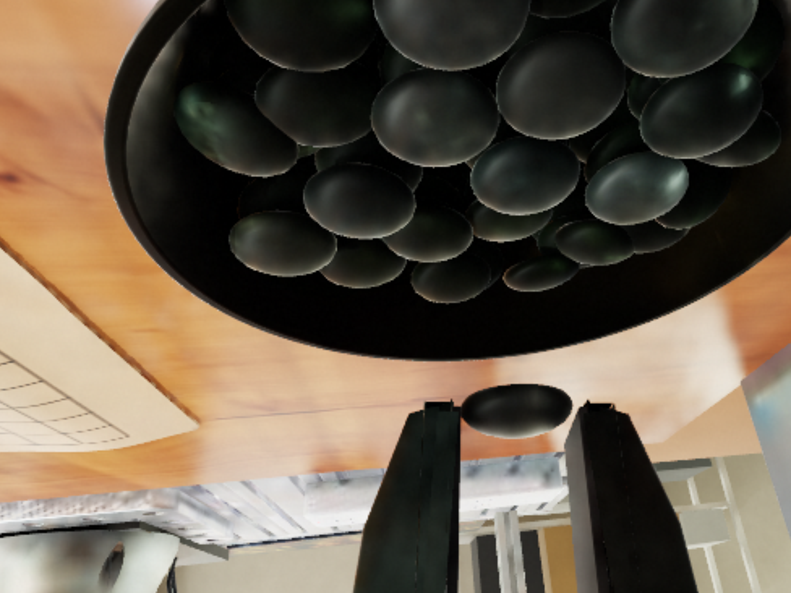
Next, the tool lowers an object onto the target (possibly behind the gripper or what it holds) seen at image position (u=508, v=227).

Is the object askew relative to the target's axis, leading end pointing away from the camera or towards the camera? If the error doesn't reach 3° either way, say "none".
none
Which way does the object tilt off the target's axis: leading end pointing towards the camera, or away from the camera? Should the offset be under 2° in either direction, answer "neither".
neither
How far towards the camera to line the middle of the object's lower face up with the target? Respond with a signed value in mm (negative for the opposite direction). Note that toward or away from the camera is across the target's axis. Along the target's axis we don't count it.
-2.2
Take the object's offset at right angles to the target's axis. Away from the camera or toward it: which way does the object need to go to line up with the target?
away
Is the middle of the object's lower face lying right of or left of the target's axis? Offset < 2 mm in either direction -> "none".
Left
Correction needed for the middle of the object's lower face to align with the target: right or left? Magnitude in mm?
3.0 mm right
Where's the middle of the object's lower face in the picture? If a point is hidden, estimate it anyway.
(516, 399)
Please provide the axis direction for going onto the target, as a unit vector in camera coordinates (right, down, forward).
[-0.11, -0.86, 0.50]
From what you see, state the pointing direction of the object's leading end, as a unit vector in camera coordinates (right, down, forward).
[-0.05, -0.87, 0.50]
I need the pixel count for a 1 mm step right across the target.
4.4
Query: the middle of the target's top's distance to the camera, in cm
13.6 cm
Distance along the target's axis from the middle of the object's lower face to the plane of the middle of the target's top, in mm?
40.4 mm
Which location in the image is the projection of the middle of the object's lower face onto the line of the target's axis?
(532, 400)
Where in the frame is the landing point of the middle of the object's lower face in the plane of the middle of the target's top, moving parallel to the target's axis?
(494, 223)
